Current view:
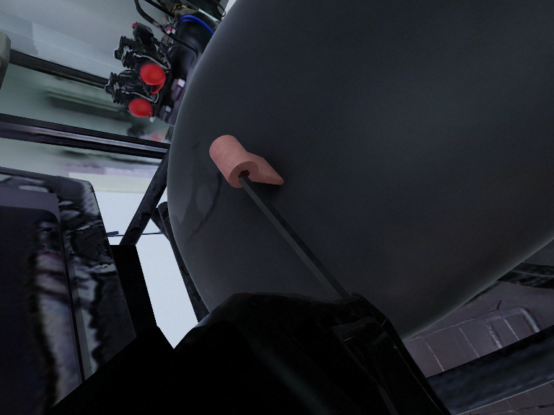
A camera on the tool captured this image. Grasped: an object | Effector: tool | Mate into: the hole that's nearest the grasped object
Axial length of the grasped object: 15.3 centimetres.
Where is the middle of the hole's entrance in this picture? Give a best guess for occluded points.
(244, 175)

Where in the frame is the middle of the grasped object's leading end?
(243, 179)

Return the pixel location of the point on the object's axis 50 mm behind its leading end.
(309, 259)

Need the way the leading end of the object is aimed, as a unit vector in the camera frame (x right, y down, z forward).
[-0.56, -0.65, 0.51]

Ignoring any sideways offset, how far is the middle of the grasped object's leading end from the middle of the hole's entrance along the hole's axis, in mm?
4 mm

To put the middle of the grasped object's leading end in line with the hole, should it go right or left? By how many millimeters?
right, 2 mm

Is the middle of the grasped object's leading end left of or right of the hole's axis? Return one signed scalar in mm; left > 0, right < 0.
2

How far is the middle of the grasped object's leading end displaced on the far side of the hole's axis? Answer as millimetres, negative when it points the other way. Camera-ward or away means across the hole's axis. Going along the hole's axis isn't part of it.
-2

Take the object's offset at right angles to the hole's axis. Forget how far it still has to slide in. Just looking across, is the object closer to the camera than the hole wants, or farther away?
closer
